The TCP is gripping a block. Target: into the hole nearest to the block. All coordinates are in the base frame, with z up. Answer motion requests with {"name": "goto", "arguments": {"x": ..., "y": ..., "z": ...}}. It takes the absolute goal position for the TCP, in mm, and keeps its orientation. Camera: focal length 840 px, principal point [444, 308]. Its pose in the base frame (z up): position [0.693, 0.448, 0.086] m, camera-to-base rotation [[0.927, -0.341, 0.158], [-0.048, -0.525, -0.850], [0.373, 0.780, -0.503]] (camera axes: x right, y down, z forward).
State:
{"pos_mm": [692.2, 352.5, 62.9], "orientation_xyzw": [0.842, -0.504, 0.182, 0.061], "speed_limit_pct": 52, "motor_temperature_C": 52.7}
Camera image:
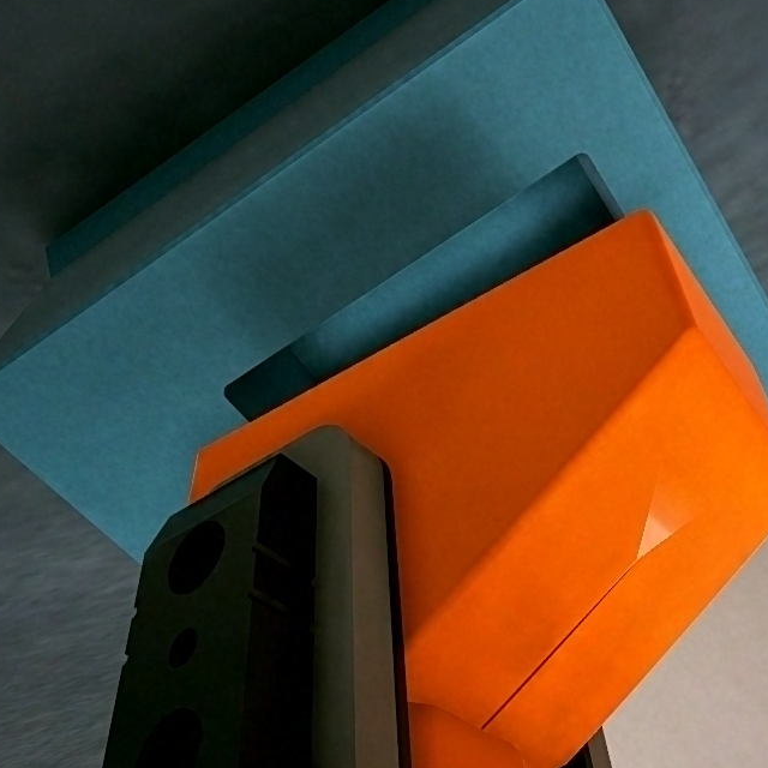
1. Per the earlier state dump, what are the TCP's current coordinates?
[692.2, 352.5, 62.9]

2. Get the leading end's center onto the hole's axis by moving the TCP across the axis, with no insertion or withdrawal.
{"name": "goto", "arguments": {"x": 691.4, "y": 347.2, "z": 66.1}}
